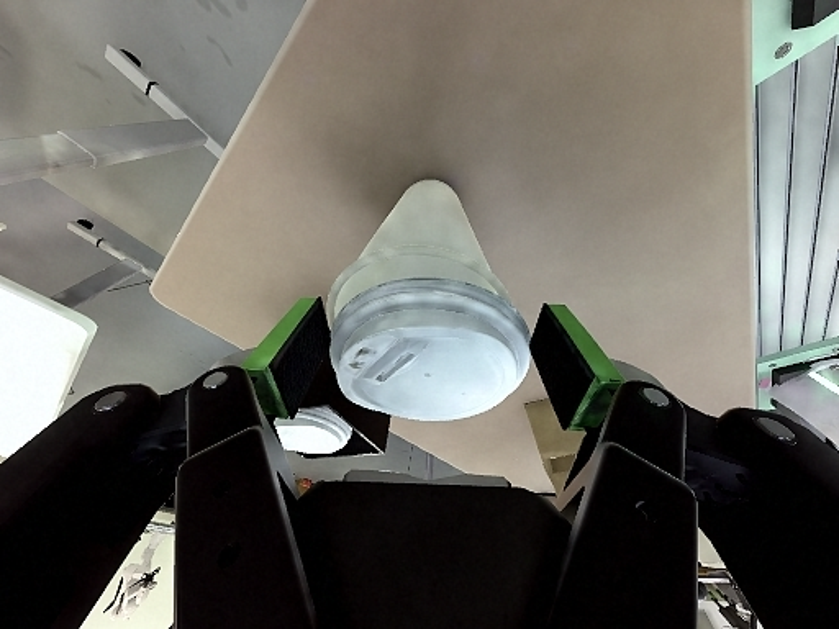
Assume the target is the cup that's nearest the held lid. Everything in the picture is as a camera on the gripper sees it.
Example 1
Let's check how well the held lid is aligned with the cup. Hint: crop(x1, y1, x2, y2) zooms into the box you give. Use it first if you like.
crop(260, 190, 580, 510)
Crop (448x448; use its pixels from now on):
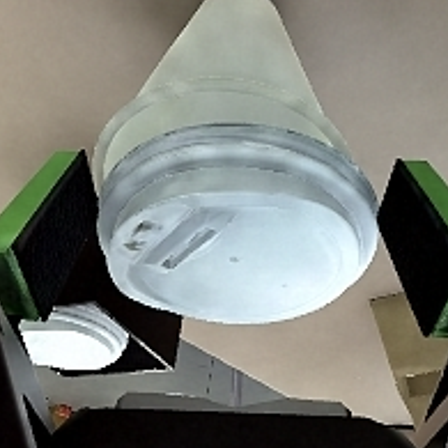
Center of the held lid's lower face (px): (235, 234)
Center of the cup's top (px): (222, 201)
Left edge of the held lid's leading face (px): (100, 225)
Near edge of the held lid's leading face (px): (245, 120)
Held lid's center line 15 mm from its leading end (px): (234, 273)
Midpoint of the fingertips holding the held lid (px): (237, 161)
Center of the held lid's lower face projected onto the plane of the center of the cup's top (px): (236, 217)

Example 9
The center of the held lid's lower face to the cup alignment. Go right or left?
Left

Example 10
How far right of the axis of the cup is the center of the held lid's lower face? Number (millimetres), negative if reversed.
5.3

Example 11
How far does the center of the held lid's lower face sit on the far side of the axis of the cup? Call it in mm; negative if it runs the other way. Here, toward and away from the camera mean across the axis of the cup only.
7.8
